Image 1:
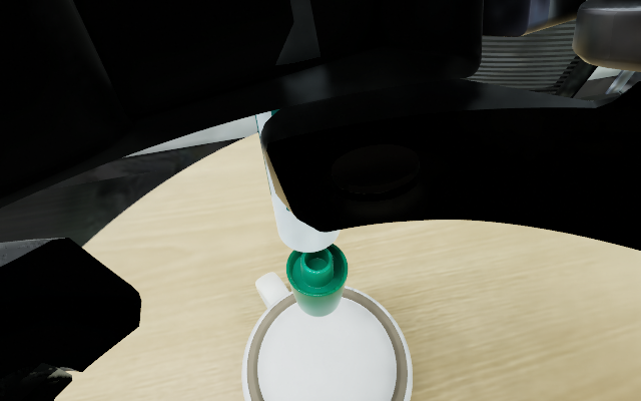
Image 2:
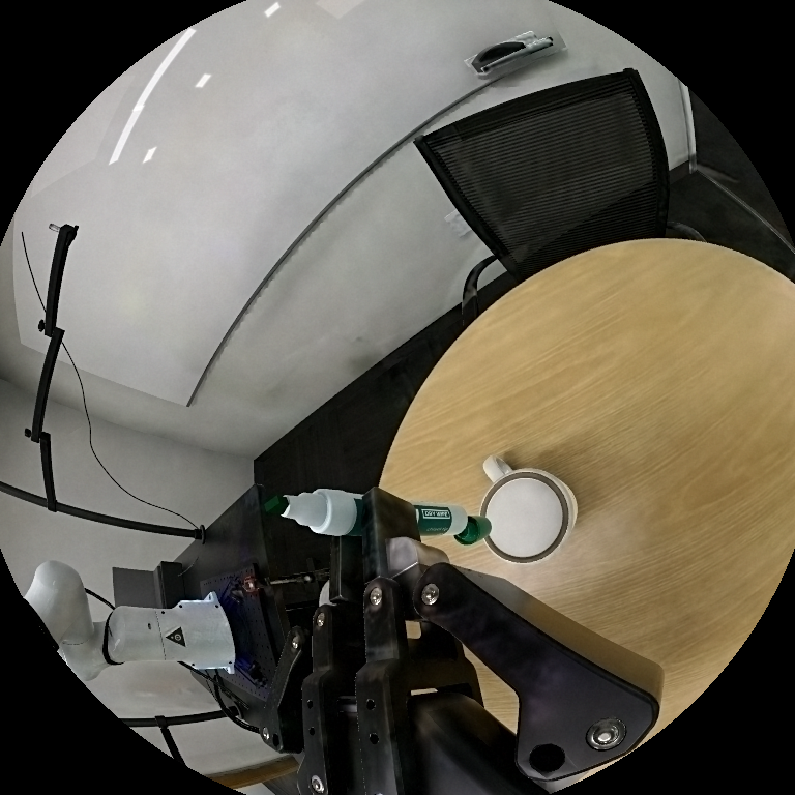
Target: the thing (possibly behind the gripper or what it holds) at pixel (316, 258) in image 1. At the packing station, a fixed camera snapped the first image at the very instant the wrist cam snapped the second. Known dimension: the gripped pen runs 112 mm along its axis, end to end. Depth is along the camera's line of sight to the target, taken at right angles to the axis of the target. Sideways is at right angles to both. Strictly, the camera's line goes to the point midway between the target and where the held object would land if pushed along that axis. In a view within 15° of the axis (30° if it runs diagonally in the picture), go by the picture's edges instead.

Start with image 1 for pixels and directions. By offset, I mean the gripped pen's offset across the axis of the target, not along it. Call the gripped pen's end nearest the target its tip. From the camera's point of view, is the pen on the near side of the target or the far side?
The far side.
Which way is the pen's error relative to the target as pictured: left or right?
Left
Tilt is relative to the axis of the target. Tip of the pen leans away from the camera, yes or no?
No
